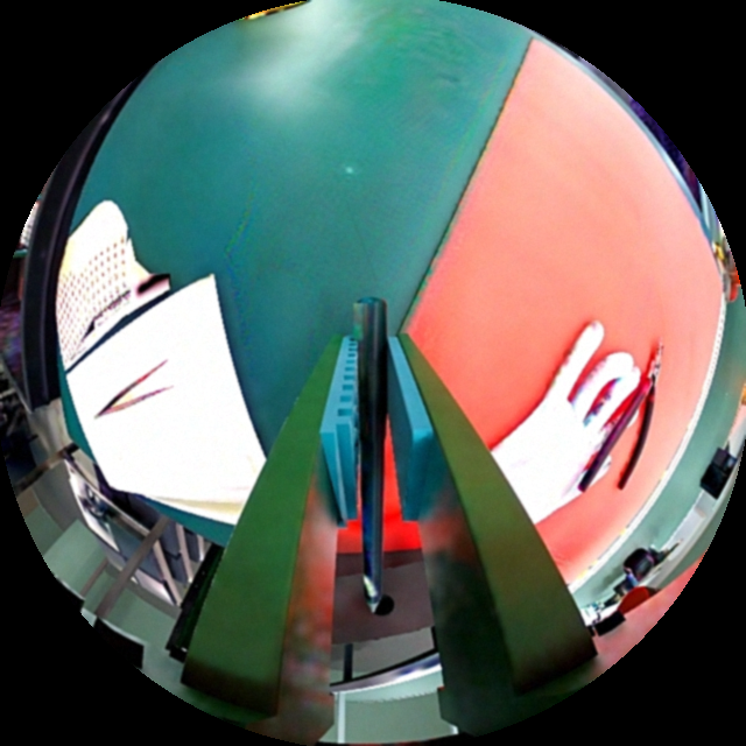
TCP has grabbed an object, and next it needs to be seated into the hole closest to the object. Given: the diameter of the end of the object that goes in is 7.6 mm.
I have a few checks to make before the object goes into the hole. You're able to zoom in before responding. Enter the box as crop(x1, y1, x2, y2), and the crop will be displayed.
crop(320, 550, 440, 670)
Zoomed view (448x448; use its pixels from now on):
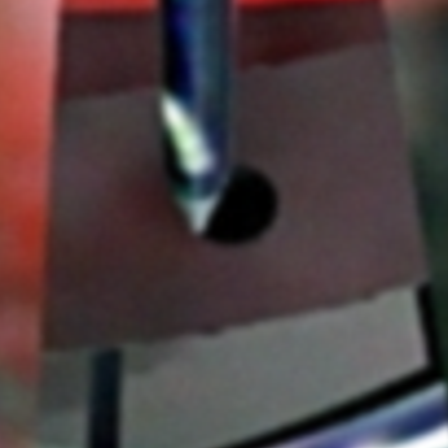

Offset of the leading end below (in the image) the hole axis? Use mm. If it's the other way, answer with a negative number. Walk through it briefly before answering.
Leading end at (198, 228), hole at (230, 203)
Gap along the axis ≈ 4.1 mm
Pushed straight in, it lands at (198, 230)
Its miss has a component of 26.1 px down in the image
Scale that way ≈ 6.27 px/mm
Offset = 26.1 / 6.27 = 4.2 mm
Answer: 4.2

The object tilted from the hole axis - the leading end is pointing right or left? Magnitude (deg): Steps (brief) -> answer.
Leading end at (198, 228)
30 mm back along its center line: (197, 112)
If it were straight, that would be at (196, 209)
The difference has a component of 0.1 px right
At about 9.05 px/mm, that's 0.1 / 9.05 = 0.0 mm
Its tail end leans asin(0.0 / 30) = 0° that way
Answer: 0 degrees

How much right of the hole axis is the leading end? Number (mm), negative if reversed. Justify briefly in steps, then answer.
Leading end at (198, 228), hole at (230, 203)
Gap along the axis ≈ 4.1 mm
Pushed straight in, it lands at (198, 230)
Its miss has a component of 32.3 px left
Scale that way ≈ 7.31 px/mm
Offset = 32.3 / 7.31 = 4.4 mm
Answer: -4.4

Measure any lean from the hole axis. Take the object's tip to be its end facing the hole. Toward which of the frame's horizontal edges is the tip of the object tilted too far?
Toward the bottom edge

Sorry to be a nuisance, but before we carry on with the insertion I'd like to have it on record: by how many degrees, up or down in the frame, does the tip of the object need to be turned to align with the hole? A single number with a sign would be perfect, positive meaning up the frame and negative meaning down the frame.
+25°
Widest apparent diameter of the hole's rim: 94 px
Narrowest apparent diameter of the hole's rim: 80 px
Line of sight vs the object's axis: 30 degrees
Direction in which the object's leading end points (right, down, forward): [0.00, 0.99, 0.14]
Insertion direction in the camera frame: [0.01, 0.84, 0.55]
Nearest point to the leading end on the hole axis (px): (231, 200)
